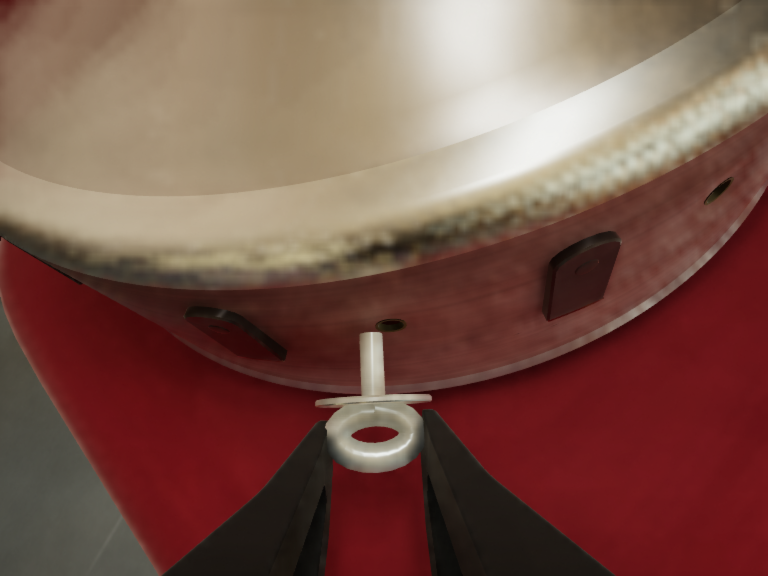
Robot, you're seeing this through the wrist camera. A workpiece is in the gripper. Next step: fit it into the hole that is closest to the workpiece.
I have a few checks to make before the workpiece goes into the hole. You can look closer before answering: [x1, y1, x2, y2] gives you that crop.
[250, 260, 450, 460]
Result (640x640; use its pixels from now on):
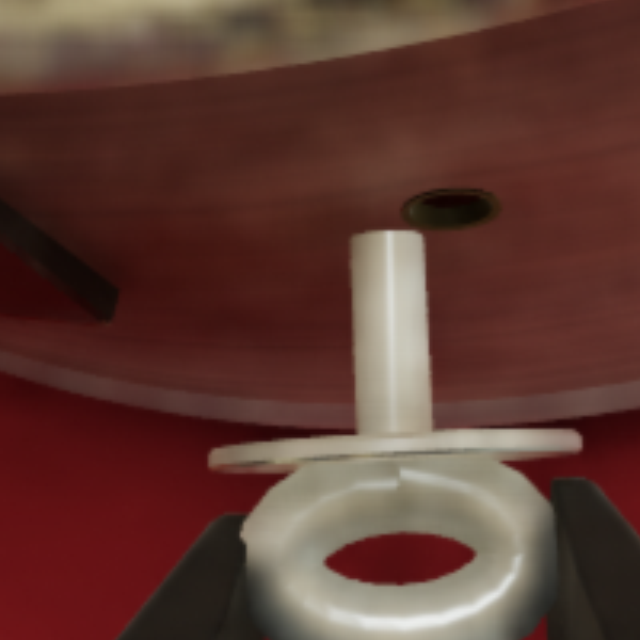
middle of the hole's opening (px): [451, 212]
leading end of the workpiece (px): [386, 237]
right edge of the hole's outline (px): [491, 210]
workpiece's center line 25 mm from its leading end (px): [401, 582]
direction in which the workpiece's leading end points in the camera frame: [-0.05, -0.96, 0.27]
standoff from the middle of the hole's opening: 2.7 mm
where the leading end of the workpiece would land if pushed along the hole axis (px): [384, 204]
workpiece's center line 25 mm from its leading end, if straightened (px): [403, 577]

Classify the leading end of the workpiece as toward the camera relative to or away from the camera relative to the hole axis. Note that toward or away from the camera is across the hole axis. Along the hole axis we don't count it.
toward

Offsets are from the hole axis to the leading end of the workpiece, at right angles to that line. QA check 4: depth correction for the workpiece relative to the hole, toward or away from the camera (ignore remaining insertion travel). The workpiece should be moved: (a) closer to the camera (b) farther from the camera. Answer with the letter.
b

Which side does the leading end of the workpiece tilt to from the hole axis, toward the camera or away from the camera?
toward
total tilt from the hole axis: 12 degrees
